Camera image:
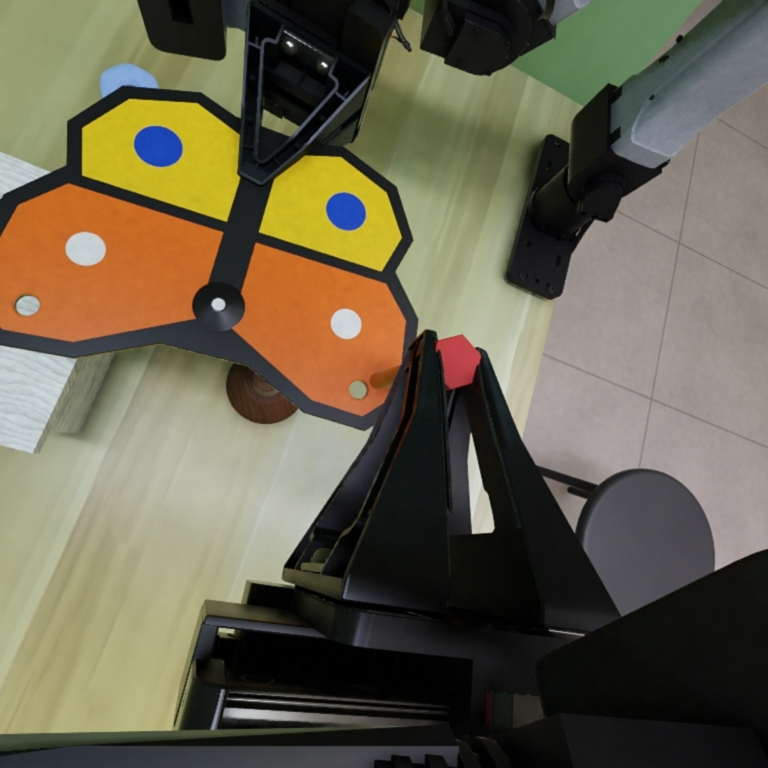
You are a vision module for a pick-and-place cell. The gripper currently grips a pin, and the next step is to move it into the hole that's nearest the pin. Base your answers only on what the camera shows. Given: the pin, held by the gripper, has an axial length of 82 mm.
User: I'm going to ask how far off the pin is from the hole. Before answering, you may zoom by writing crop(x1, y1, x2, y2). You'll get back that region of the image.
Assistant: crop(320, 340, 420, 440)
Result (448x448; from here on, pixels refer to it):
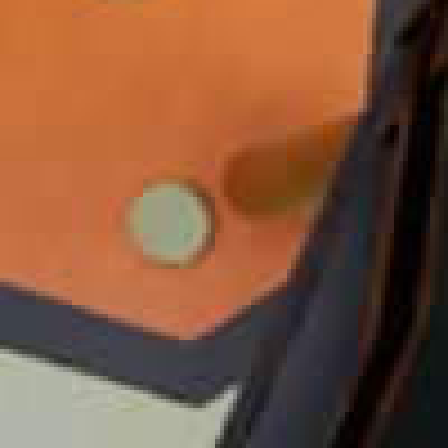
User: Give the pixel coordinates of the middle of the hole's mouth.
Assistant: (172, 221)
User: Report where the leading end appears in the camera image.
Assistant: (254, 184)
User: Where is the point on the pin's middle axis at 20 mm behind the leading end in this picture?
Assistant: (314, 169)
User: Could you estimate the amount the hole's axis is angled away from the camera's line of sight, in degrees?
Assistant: 14°
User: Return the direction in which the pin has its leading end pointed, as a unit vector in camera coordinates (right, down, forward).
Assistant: [-0.30, 0.06, 0.95]
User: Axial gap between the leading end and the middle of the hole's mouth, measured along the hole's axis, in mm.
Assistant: Unclear from nearly end-on: roughly 8 to 32 mm. A side view would settle it.
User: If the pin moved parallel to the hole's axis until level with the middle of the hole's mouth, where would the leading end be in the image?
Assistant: (209, 209)
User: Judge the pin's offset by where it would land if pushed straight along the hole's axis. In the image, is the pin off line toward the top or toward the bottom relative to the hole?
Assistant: Toward the top
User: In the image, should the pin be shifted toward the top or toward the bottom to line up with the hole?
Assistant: Toward the bottom
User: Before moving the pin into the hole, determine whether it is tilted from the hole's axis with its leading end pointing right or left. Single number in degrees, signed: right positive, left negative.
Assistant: -3
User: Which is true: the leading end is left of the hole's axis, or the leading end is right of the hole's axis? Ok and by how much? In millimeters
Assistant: right, 4 mm
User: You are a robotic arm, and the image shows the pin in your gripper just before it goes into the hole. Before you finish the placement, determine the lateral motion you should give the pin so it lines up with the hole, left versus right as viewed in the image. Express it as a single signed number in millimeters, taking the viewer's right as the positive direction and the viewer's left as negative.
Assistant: -4 mm
